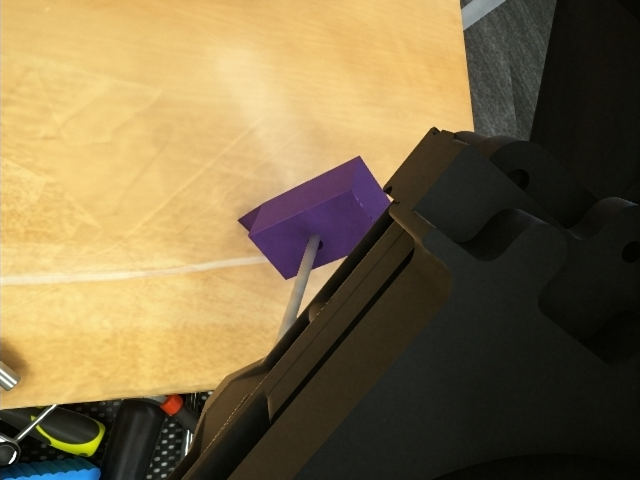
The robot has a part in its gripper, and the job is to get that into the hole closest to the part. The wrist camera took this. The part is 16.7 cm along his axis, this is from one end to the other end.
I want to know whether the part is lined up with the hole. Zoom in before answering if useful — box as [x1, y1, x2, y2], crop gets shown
[260, 220, 360, 320]
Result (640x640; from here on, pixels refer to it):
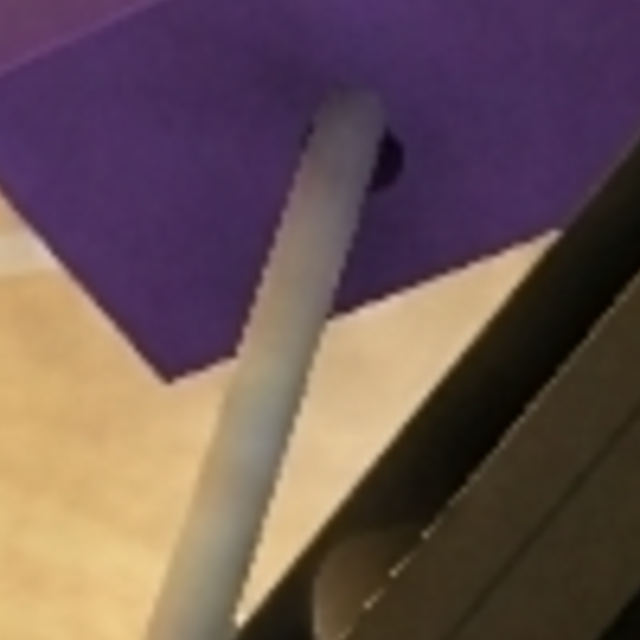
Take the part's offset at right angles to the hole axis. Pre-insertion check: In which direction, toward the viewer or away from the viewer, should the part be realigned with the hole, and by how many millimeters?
Away from the viewer, 6.8 mm
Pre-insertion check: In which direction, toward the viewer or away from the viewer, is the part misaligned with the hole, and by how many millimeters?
Toward the viewer, 6.8 mm
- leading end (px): (356, 106)
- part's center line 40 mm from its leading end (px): (231, 507)
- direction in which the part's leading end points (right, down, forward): [0.18, -0.60, 0.78]
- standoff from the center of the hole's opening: 3.0 mm
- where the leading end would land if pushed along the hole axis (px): (364, 79)
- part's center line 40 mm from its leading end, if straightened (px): (224, 518)
